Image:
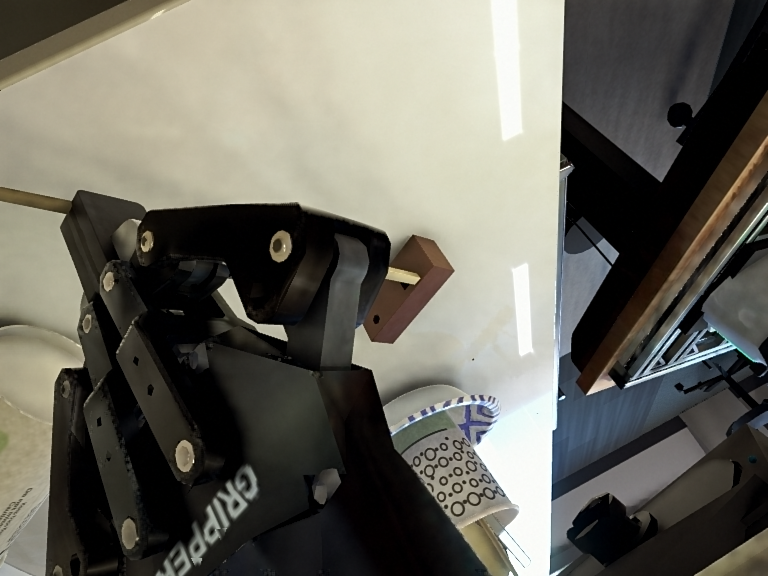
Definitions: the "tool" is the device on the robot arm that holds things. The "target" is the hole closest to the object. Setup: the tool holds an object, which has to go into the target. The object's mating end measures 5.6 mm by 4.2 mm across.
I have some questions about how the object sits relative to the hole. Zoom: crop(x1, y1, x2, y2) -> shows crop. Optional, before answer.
crop(350, 240, 450, 340)
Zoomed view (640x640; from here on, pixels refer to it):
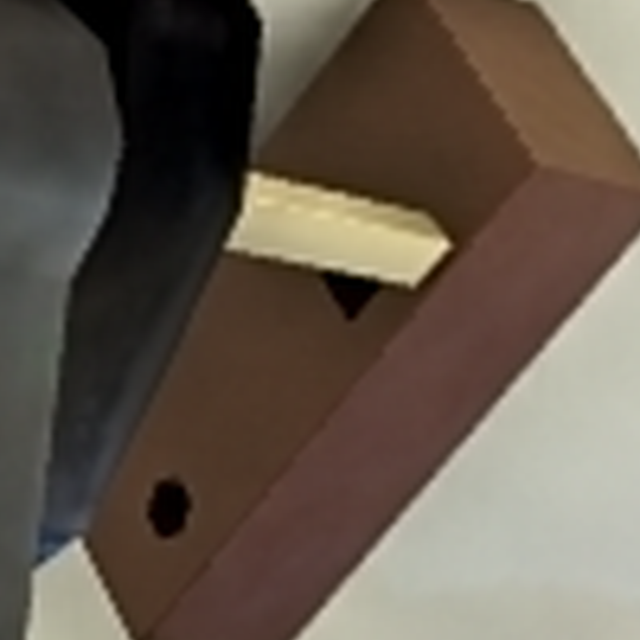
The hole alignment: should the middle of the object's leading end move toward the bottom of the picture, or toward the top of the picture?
down
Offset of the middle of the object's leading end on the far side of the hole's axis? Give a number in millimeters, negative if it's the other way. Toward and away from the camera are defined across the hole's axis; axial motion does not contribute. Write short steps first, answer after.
Leading end at [419, 249], hole at [359, 270]
Gap along the axis ≈ 1.8 mm
Pushed straight in, it lands at [432, 252]
Its miss has a component of 67.9 px nearer to the camera
Scale that way ≈ 7.51 px/mm
Offset = 67.9 / 7.51 = 9.0 mm
Final answer: -9.0
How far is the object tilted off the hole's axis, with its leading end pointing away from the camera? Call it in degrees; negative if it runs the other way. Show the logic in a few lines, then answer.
If it were straight, the object would be seen about 46° from end-on
It's seen about 34° from end-on
Its tail end leans 46 - 34 = 12° nearer to the camera, so its leading end points further from the camera
Final answer: 12
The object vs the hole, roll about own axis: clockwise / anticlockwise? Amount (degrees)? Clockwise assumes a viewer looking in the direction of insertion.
Hard to tell from this view: probably between 30 degrees clockwise and 7 degrees anticlockwise. A closer look or another angle would help.
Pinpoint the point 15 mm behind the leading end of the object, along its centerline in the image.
[324, 229]
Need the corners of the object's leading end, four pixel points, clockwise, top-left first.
[425, 211], [451, 243], [413, 286], [387, 255]
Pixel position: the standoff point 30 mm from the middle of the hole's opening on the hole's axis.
[115, 218]
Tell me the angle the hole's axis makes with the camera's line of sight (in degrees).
47
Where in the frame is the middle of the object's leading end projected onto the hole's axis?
[345, 267]
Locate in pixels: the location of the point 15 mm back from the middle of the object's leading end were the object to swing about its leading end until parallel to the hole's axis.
[299, 223]
